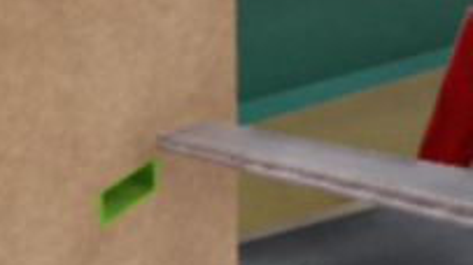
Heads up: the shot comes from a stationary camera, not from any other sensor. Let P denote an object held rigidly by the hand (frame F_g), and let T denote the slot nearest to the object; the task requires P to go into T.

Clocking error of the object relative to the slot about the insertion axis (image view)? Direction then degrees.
CW 8.7 deg

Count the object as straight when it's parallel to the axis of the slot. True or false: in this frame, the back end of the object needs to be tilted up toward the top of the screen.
True

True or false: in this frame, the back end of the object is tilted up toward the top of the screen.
False

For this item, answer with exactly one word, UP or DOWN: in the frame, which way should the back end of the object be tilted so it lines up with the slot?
UP

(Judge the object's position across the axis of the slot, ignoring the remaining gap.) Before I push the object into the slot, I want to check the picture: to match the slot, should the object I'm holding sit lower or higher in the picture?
lower

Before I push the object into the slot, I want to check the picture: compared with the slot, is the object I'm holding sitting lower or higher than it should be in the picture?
higher

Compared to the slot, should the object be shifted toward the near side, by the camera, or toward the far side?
Toward the near side, 0.8 mm.

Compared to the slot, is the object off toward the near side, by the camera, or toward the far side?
Toward the far side, 0.8 mm.

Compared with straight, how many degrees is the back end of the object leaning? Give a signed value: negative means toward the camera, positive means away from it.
-10.1°
